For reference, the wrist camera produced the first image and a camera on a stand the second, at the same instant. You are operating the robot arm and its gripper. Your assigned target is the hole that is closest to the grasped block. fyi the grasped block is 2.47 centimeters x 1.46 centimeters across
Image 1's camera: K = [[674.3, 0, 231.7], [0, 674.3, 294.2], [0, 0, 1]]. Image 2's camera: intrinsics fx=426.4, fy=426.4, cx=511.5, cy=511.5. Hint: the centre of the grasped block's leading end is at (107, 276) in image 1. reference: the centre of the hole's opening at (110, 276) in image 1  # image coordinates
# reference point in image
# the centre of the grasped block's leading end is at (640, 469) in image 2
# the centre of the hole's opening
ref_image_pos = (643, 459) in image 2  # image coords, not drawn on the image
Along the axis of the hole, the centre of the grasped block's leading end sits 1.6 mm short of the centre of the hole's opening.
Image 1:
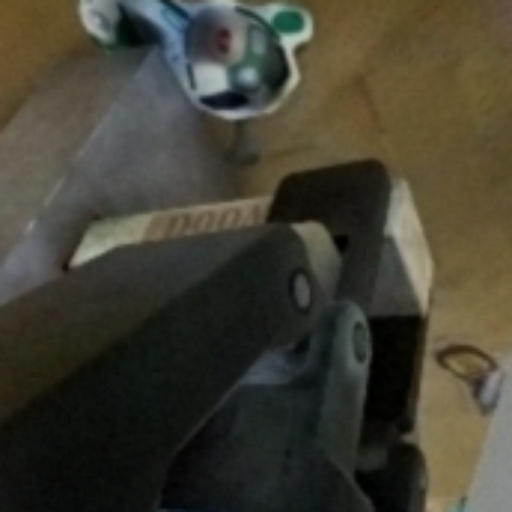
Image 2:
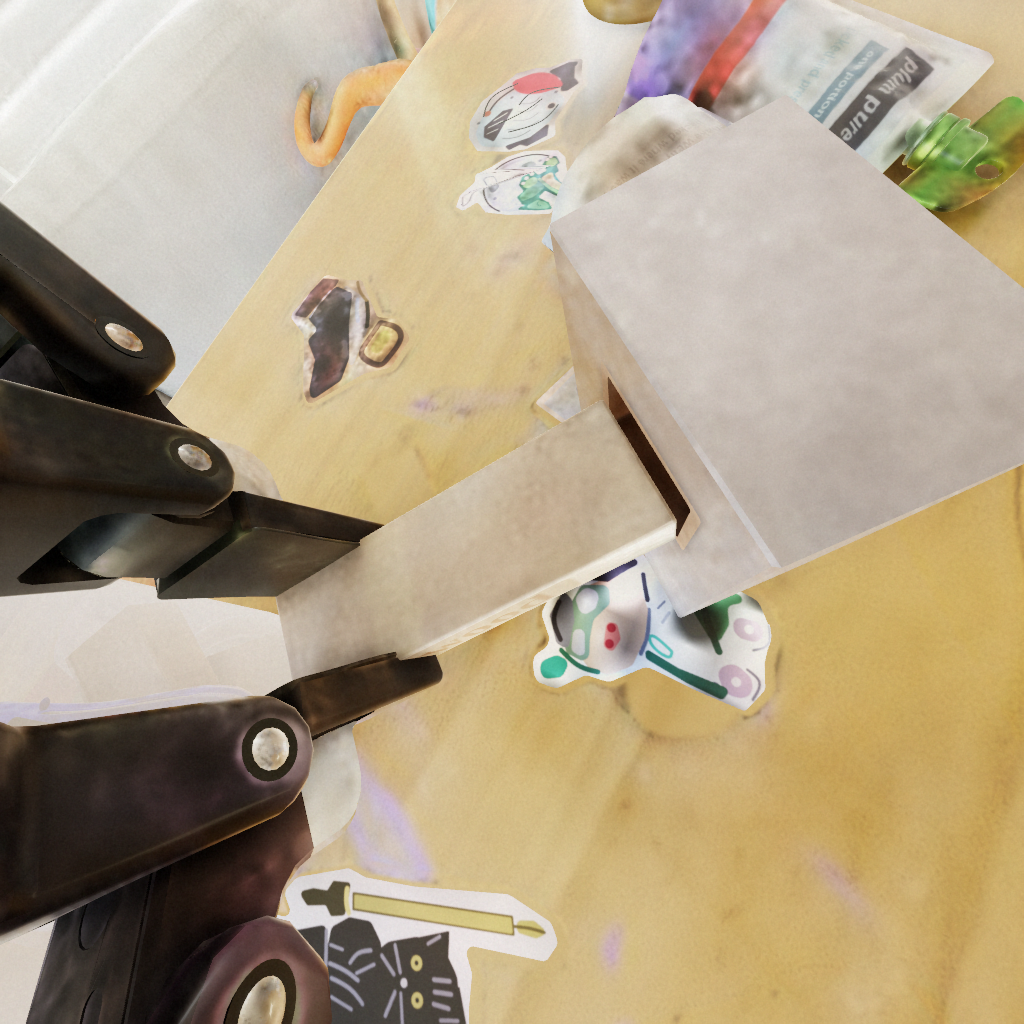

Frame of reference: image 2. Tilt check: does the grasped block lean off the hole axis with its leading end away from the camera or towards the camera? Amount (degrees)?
Towards, 6°

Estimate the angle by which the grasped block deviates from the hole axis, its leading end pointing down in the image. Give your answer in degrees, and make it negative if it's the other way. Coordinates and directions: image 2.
-3

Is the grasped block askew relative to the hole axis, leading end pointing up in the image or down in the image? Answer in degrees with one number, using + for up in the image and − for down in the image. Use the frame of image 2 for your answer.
3

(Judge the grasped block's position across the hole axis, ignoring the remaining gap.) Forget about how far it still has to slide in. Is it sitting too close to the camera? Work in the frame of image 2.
Yes

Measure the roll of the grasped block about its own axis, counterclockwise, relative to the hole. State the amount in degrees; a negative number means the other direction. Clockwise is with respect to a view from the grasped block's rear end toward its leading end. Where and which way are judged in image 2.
-1
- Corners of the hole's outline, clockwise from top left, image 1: (96, 213), (152, 283), (123, 336), (60, 268)
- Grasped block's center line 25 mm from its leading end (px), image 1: (193, 269)
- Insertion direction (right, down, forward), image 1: [-0.83, -0.05, 0.55]
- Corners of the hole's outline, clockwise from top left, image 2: (607, 374), (691, 510), (677, 537), (610, 423)
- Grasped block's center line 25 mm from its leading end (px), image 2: (518, 535)
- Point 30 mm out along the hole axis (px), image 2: (494, 530)
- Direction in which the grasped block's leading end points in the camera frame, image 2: [0.86, -0.47, -0.20]
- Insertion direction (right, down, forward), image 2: [0.90, -0.43, -0.09]
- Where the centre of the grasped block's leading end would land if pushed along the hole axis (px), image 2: (649, 465)
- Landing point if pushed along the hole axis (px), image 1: (103, 275)

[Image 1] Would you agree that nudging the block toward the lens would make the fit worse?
Yes

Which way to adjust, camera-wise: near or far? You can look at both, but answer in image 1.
Far.
